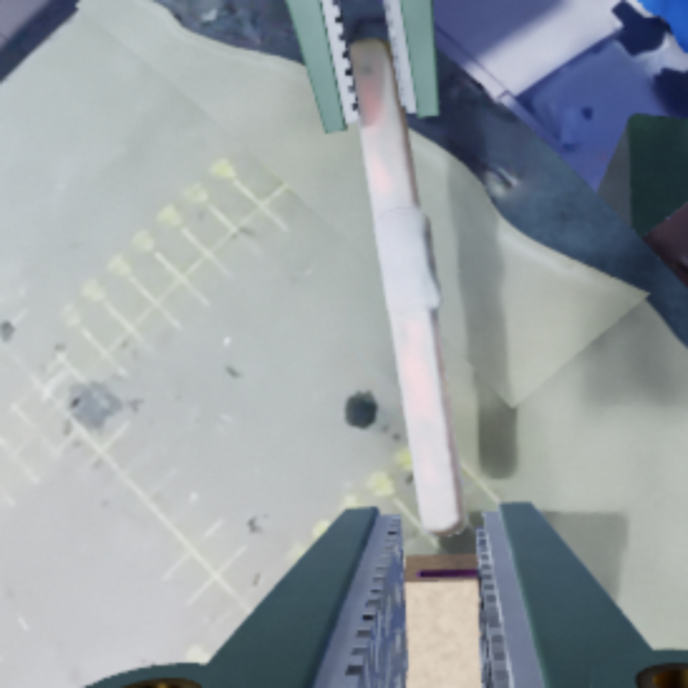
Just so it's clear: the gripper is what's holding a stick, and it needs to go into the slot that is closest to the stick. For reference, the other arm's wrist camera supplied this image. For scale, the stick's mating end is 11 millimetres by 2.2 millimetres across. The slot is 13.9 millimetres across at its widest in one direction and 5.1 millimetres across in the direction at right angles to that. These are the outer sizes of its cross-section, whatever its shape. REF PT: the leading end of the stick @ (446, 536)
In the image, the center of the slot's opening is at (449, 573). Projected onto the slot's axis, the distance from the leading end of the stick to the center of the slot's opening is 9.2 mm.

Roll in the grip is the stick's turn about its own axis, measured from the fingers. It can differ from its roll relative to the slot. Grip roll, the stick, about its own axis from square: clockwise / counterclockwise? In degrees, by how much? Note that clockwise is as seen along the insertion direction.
11° counterclockwise
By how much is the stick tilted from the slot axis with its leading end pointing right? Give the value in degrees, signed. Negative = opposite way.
6
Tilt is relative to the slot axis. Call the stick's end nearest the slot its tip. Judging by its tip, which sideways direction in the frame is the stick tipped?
Right
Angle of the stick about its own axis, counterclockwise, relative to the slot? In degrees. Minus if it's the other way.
12
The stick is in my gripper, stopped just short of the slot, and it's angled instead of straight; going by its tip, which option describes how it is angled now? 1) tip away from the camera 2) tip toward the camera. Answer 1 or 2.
2
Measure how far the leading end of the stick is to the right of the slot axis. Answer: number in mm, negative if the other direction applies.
0
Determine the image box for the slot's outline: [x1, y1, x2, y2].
[419, 569, 478, 577]
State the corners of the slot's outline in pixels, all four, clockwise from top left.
(420, 570), (478, 569), (478, 575), (419, 577)
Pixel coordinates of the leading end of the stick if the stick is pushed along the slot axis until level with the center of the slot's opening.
(448, 573)
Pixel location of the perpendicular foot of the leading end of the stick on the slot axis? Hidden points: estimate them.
(448, 536)
